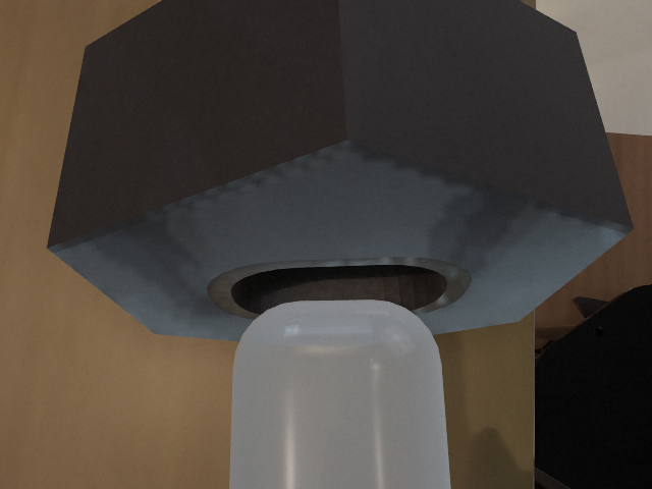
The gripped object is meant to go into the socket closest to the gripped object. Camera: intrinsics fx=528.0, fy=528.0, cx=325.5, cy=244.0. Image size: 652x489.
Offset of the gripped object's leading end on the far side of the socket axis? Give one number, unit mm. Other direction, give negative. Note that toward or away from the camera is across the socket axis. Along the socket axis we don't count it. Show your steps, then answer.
Leading end at (335, 302), socket at (338, 295)
Gap along the axis ≈ 0.7 mm
Pushed straight in, it lands at (335, 298)
Its miss has a component of 3.3 px away from the camera
Scale that way ≈ 1.78 px/mm
Offset = 3.3 / 1.78 = 1.9 mm
=> 1.9

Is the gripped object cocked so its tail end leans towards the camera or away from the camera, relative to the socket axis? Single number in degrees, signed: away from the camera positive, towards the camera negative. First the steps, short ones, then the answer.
If it were straight, the gripped object would be seen about 73° from end-on
It's seen about 81° from end-on
Its tail end leans 81 - 73 = 8° away from the camera, so its leading end points towards the camera
=> 8
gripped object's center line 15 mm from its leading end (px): (337, 392)
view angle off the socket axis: 72°
